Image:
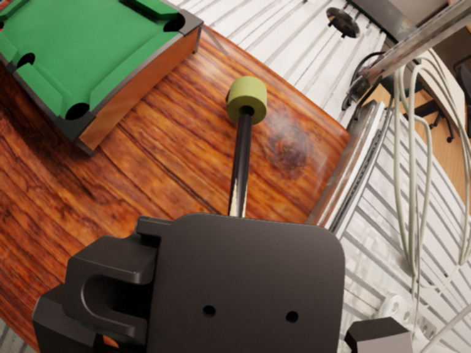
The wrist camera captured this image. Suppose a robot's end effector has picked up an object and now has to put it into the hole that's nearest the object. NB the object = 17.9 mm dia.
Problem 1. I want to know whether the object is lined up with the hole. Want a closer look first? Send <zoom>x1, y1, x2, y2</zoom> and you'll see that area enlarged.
<zoom>210, 70, 310, 170</zoom>
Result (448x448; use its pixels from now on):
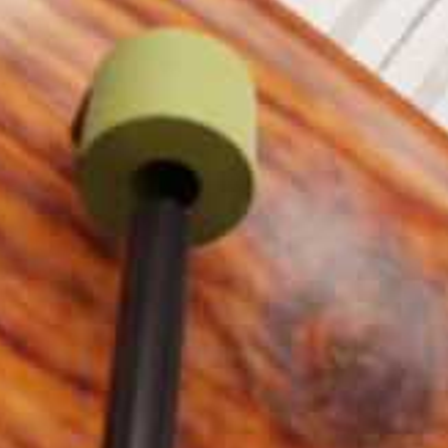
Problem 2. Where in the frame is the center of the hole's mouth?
x=165, y=186
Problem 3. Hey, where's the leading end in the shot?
x=160, y=215
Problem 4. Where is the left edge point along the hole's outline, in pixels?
x=129, y=183
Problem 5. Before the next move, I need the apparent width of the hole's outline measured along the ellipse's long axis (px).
72
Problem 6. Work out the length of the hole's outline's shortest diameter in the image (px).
54
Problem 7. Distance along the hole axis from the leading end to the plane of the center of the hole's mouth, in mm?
9 mm
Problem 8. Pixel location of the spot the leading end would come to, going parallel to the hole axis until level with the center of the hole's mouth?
x=162, y=194
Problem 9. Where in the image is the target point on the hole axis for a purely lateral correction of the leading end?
x=163, y=207
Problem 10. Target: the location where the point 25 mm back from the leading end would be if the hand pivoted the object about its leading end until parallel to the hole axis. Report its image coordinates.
x=154, y=279
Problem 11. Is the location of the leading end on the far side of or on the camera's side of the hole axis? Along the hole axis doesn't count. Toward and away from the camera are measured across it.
Far side
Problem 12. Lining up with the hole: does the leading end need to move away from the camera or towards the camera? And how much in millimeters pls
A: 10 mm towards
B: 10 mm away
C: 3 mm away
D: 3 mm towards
D
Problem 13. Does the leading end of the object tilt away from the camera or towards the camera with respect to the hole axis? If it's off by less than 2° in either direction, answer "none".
none
